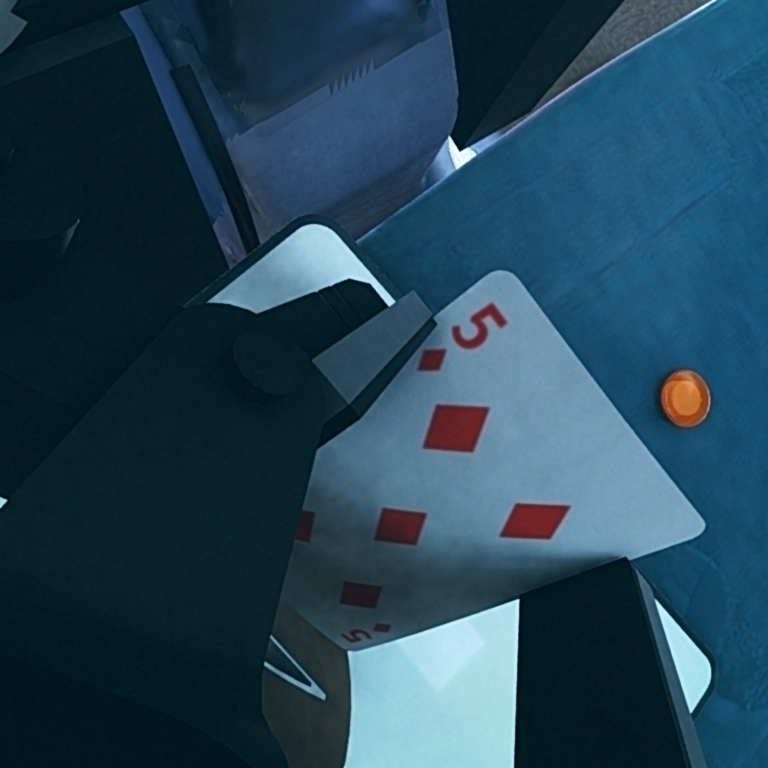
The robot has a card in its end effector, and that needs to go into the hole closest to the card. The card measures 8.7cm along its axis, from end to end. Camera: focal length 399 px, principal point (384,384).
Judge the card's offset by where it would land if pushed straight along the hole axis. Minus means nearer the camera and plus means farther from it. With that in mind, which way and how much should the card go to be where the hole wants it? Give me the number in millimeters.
-7.7 mm

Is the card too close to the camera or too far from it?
Too far

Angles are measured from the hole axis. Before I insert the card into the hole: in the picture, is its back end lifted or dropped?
Dropped

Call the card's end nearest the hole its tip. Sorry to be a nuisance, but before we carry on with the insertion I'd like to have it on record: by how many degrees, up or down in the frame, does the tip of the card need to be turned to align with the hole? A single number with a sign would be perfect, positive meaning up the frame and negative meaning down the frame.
-5°

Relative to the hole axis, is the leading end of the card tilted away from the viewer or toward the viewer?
Away

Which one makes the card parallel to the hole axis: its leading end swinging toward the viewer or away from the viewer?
Toward
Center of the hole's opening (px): (227,611)
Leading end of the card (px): (275,582)
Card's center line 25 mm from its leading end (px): (340,549)
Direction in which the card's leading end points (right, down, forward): [-0.71, 0.53, 0.47]
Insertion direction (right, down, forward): [-0.78, 0.60, 0.17]
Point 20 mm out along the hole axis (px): (290,567)
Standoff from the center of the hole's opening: 9.1 mm
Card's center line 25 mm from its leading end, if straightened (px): (351,528)
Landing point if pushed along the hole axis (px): (249,600)
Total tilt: 18°
